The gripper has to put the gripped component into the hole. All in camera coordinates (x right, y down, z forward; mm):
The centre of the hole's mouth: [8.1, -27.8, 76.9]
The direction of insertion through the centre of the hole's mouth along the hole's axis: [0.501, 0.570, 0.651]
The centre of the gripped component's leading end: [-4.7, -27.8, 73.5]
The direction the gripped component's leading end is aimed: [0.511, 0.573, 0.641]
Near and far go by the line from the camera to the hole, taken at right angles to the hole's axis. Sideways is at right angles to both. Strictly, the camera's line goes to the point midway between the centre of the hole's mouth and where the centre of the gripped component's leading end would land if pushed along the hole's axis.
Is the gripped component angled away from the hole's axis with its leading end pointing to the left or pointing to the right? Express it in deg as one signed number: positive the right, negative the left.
1
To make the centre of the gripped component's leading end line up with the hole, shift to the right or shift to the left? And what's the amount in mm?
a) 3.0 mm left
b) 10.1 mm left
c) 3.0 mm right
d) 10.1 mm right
d
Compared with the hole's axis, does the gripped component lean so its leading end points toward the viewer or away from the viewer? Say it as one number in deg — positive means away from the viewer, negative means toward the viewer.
-1
